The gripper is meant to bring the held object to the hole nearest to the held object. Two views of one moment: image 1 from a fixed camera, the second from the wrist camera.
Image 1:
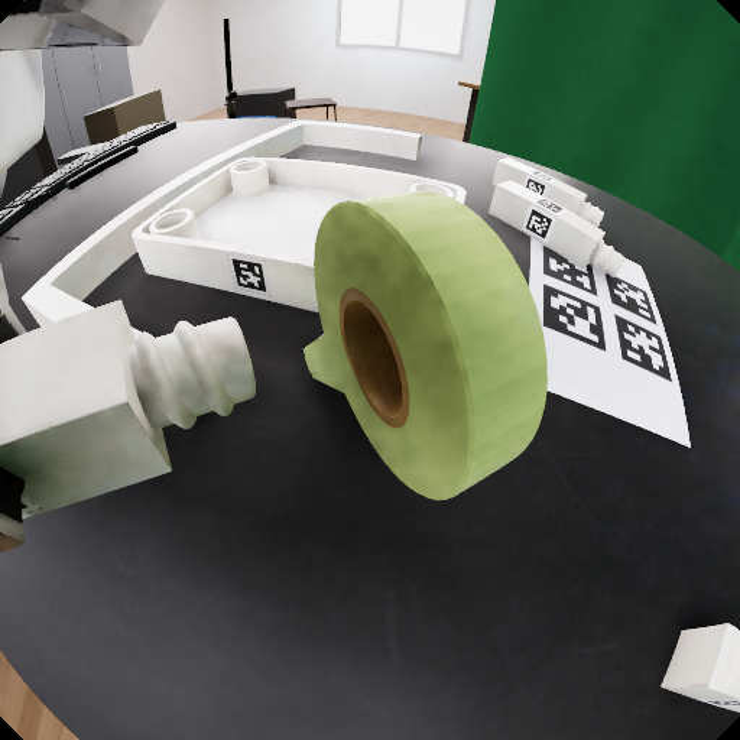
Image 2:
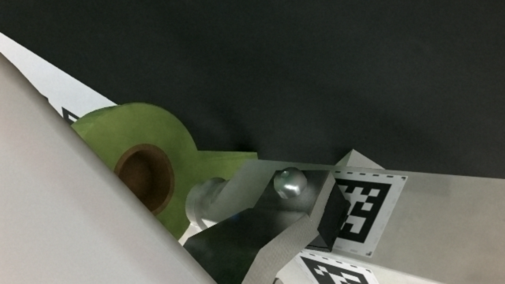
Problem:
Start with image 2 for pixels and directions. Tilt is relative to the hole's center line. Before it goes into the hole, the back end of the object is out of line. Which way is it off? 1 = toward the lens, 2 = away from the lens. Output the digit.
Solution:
1

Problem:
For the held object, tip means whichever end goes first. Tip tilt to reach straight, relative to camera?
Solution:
7.0° toward the camera.

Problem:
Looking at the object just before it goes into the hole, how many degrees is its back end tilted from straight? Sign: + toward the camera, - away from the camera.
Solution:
+7.0°

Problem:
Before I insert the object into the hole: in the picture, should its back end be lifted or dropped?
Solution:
Lifted

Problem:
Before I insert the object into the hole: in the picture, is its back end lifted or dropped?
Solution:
Dropped

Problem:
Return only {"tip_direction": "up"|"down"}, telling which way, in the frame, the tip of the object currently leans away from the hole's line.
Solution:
{"tip_direction": "up"}

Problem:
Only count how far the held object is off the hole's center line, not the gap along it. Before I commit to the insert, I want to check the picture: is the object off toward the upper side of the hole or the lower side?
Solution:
It's off toward the lower side in the picture.

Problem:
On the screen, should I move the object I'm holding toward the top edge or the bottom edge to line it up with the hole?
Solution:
top

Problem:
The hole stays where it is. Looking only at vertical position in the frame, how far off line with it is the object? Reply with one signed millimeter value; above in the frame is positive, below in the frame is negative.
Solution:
-8 mm

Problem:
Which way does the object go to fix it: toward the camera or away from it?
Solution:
Toward the camera, 11 mm.

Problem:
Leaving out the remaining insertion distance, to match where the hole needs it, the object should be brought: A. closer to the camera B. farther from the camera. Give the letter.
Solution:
A
